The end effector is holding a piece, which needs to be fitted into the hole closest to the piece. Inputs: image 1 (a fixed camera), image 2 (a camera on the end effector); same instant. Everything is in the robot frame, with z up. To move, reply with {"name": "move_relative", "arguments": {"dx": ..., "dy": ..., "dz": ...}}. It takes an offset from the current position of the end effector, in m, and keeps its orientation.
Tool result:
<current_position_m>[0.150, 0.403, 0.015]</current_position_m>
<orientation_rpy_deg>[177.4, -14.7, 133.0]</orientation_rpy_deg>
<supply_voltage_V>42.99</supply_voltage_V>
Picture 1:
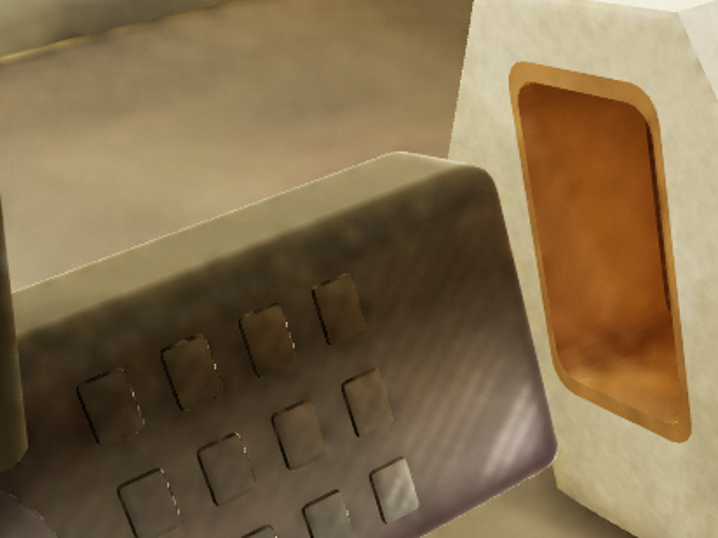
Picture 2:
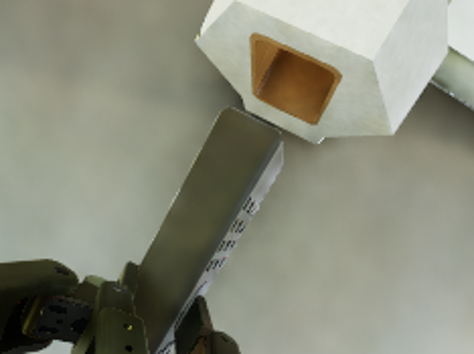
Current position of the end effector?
[0.150, 0.403, 0.015]
